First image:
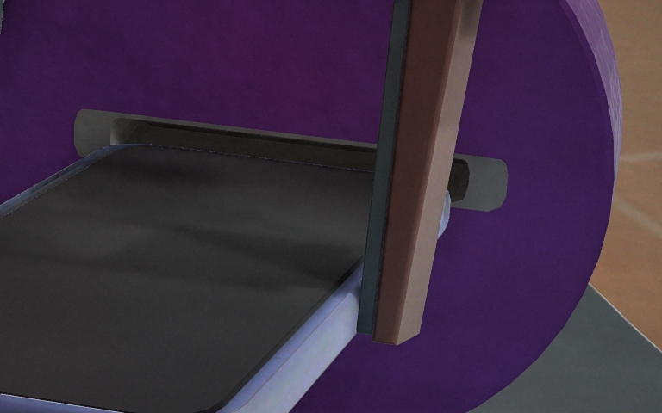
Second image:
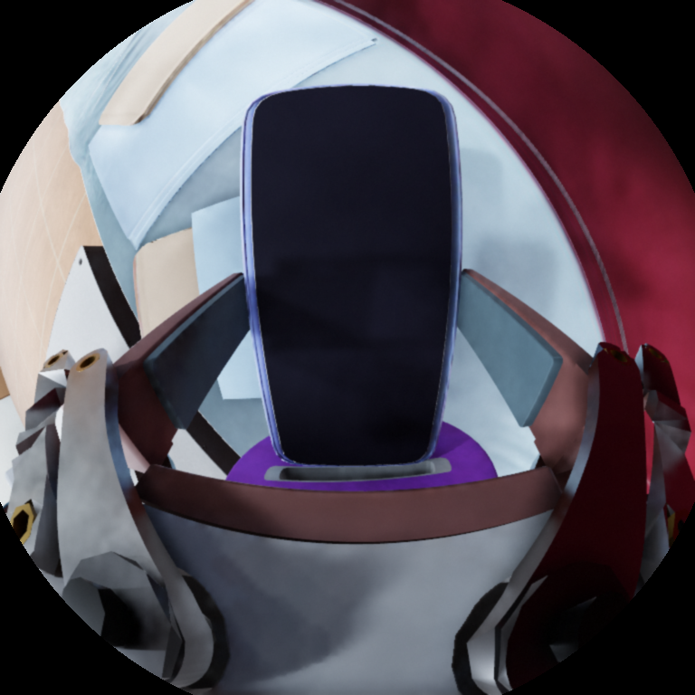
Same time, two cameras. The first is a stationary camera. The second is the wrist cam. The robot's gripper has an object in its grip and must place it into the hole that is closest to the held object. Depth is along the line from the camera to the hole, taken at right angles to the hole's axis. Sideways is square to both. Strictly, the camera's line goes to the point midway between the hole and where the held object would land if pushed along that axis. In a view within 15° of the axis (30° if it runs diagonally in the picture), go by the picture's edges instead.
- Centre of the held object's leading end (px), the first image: (282, 178)
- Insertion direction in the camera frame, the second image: [0.10, 0.96, 0.24]
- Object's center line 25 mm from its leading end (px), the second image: (354, 423)
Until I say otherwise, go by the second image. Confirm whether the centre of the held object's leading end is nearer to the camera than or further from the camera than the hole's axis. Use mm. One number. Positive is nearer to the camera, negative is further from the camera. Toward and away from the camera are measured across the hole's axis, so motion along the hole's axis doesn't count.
-2
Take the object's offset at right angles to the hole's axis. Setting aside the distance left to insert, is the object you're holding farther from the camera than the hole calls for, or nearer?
Farther
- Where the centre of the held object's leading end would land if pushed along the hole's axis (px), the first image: (287, 169)
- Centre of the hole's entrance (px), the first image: (287, 160)
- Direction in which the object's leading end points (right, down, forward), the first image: [0.25, -0.23, 0.94]
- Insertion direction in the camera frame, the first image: [0.18, -0.35, 0.92]
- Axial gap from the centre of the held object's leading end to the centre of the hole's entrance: 5 mm
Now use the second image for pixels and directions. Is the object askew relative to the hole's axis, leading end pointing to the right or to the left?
Left
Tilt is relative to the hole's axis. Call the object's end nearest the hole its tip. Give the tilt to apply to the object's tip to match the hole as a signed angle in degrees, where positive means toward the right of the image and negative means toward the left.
+4°
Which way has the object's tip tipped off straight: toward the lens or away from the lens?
Away from the lens, by 7°.
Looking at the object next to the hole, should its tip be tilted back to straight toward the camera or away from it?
Its tip should be tilted back toward the camera.
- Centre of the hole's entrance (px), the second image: (355, 473)
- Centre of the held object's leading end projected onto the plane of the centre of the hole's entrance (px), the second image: (355, 470)
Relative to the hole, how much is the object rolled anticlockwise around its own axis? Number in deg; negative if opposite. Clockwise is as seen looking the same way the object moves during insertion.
1
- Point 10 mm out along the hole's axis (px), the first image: (278, 175)
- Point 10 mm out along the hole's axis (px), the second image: (353, 457)
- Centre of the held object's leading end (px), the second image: (354, 462)
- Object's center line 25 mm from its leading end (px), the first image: (248, 204)
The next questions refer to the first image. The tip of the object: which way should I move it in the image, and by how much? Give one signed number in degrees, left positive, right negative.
7°
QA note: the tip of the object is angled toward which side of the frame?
Right
